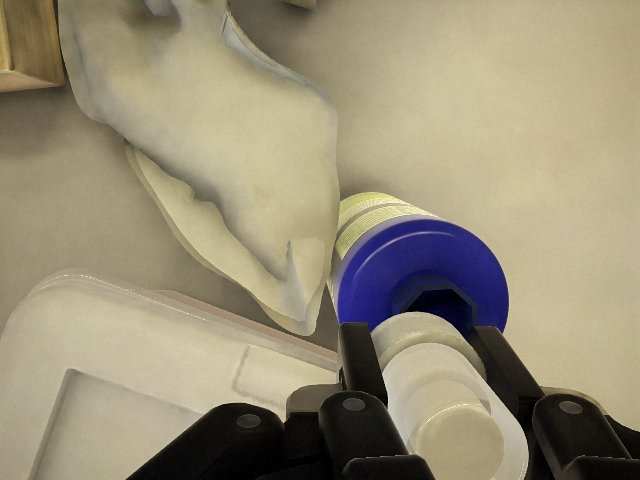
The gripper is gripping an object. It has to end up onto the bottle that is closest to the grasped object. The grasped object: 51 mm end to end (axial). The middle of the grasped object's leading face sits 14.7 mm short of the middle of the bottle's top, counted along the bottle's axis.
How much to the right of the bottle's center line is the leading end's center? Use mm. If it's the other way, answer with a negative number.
-9.4
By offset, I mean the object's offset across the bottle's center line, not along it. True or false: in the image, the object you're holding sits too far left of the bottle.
True
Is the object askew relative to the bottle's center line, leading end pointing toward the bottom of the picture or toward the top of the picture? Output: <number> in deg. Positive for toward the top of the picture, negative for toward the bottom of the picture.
0
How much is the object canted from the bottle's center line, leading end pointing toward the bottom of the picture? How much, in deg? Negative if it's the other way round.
0
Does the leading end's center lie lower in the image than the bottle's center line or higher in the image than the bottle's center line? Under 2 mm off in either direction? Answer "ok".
Lower
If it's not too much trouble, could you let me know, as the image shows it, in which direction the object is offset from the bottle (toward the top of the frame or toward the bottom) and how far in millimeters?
Toward the bottom of the frame, 7.2 mm
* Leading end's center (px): (413, 367)
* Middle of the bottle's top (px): (439, 322)
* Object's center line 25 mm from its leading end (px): (435, 405)
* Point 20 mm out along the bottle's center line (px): (458, 343)
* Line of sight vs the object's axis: 21 degrees
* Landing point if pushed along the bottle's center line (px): (403, 350)
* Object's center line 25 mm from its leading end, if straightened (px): (436, 404)
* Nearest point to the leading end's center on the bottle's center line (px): (452, 337)
